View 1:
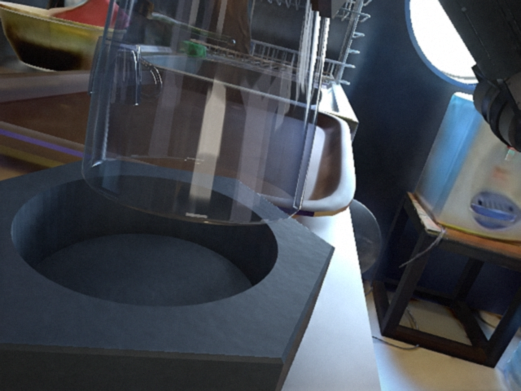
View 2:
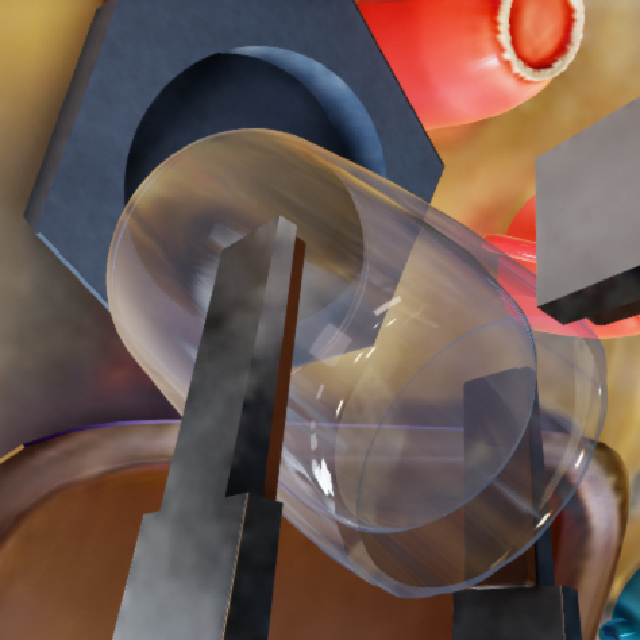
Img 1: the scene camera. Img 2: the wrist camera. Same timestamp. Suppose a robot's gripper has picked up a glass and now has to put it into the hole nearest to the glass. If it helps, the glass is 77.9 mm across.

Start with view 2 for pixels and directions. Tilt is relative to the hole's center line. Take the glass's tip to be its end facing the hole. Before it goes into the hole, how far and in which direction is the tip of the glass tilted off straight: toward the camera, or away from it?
4° toward the camera

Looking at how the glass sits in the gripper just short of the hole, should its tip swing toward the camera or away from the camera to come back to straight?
Its tip should swing 4° away from the camera.

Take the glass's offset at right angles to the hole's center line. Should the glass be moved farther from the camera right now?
Yes

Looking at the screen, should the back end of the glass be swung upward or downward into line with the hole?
upward

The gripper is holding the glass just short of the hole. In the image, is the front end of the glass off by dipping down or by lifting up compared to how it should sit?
up

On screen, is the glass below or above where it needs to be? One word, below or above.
below

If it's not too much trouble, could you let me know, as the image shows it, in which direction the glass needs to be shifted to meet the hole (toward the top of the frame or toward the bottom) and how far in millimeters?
Toward the top of the frame, 21.7 mm
